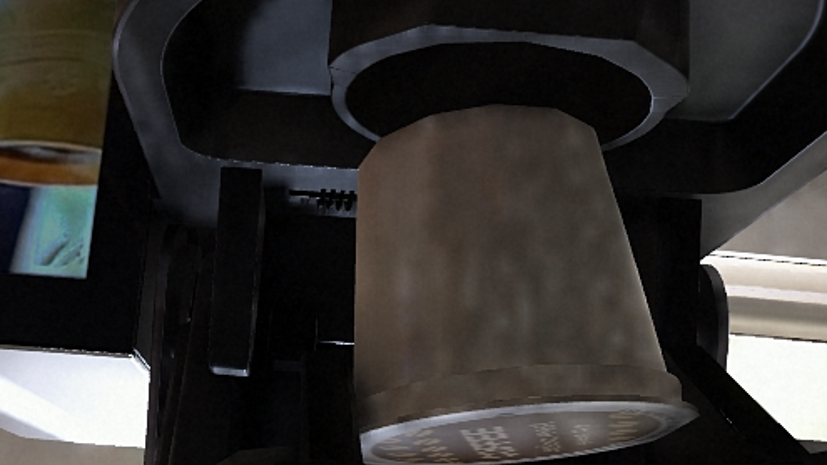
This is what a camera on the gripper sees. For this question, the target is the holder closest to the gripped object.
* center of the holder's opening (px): (494, 105)
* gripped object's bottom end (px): (476, 156)
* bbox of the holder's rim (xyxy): [346, 37, 650, 158]
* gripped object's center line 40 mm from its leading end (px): (509, 410)
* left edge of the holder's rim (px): (347, 105)
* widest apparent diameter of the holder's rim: 304 px
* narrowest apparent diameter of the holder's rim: 120 px
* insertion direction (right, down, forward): [0.08, -0.97, 0.24]
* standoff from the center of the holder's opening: 7.6 mm
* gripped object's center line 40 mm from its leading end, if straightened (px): (467, 412)
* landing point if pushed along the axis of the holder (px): (477, 110)

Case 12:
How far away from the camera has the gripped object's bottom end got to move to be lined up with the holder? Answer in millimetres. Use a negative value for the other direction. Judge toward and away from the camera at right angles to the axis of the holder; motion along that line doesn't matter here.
-2.1

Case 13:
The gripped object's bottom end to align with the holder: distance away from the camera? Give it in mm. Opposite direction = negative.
-2.1

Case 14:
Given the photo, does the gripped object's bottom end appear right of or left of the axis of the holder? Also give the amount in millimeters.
left, 2.5 mm

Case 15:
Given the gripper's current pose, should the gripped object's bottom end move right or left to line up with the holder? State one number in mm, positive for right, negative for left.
2.5

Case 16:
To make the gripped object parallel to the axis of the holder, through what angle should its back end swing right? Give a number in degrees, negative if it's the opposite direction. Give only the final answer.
-9

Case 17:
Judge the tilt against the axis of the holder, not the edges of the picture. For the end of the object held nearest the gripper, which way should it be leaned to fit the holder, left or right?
left

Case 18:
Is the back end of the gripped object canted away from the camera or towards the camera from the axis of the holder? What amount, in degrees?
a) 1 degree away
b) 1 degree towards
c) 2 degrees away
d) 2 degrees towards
d

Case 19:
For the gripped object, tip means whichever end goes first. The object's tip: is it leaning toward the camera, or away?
away
